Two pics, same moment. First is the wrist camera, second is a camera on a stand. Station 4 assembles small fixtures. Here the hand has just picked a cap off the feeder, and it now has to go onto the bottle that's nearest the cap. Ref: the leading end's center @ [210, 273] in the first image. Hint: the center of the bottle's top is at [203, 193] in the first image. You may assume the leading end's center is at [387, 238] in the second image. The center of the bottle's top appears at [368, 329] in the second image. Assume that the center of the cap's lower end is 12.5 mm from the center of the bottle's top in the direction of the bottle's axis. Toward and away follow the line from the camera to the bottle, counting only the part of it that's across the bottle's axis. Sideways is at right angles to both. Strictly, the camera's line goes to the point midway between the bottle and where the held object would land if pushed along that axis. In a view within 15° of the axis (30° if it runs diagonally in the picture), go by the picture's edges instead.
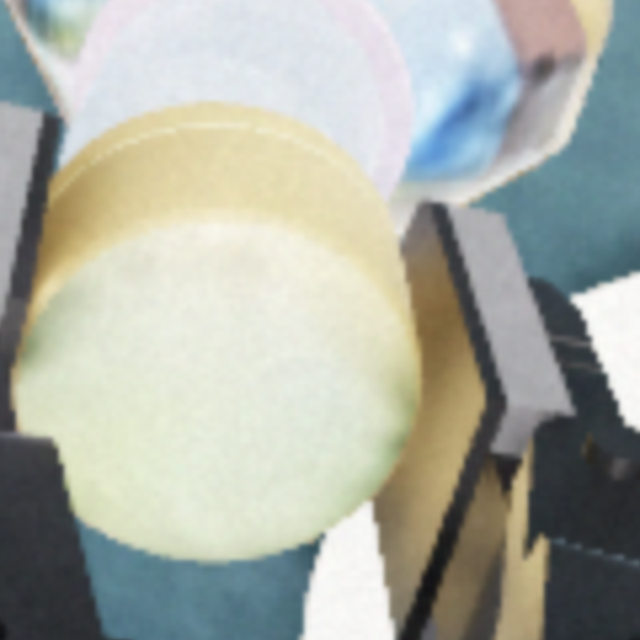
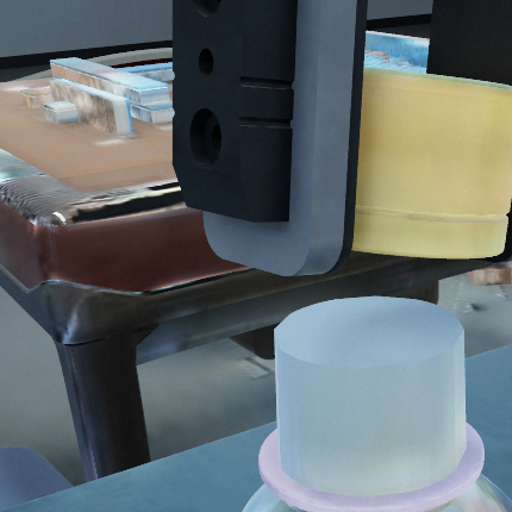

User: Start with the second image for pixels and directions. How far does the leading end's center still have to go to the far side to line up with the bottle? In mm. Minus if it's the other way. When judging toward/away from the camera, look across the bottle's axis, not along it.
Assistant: -2

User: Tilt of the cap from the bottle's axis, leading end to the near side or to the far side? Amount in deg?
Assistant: 10° to the near side

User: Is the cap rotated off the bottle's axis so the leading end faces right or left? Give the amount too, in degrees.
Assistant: 8° left
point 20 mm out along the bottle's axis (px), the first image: [155, 292]
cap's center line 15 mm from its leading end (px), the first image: [214, 360]
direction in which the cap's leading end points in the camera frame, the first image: [0.02, -0.29, 0.96]
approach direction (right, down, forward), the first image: [0.23, -0.27, 0.94]
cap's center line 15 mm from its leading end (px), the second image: [398, 123]
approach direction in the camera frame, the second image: [0.02, 0.87, 0.49]
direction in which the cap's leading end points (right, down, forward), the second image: [-0.10, 0.94, 0.33]
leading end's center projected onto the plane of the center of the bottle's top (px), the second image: [389, 324]
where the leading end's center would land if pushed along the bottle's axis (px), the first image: [237, 213]
